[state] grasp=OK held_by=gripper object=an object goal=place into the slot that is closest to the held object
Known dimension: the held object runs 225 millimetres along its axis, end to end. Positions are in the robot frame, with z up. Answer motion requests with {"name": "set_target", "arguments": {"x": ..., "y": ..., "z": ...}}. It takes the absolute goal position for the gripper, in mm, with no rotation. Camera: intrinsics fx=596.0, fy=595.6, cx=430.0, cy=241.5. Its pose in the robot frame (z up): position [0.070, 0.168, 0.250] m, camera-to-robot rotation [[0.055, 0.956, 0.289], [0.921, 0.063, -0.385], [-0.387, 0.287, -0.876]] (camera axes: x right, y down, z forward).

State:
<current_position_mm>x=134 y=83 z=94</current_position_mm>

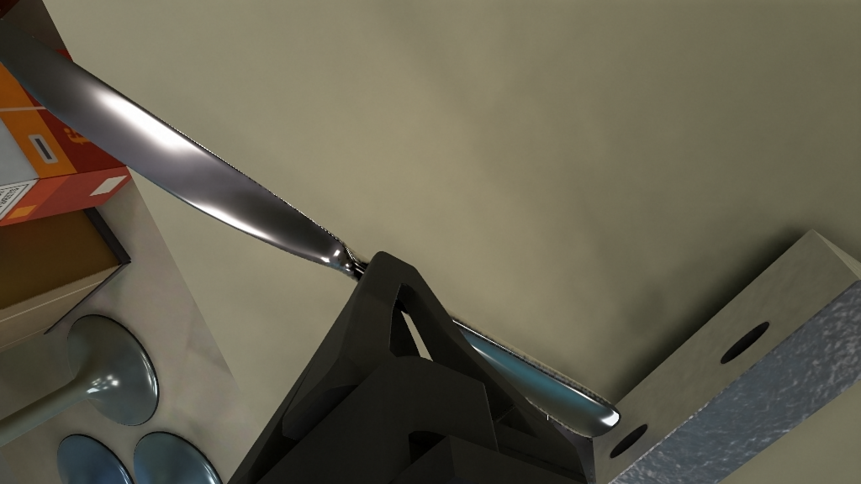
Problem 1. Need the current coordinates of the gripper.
x=134 y=83 z=94
